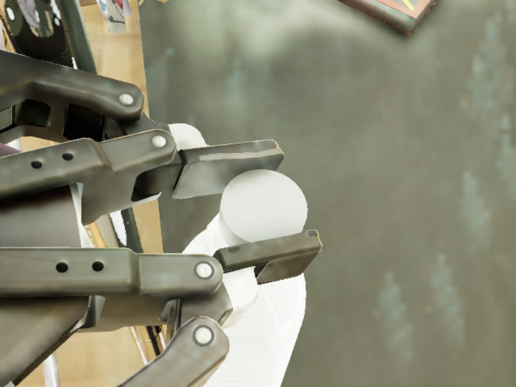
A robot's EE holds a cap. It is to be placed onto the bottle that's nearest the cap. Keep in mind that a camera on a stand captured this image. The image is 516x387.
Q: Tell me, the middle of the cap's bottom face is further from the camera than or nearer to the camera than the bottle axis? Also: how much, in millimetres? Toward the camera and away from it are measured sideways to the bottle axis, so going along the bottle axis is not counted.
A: 4.0 mm further

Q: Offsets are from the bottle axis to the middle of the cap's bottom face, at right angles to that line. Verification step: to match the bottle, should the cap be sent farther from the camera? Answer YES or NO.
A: NO

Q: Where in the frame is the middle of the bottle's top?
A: (240, 234)

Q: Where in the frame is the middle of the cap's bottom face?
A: (260, 222)

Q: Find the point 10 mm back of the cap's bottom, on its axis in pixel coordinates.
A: (263, 208)

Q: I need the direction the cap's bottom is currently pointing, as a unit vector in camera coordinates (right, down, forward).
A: [-0.13, 0.51, 0.85]

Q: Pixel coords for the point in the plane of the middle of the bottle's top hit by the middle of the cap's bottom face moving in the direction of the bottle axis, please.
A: (259, 225)
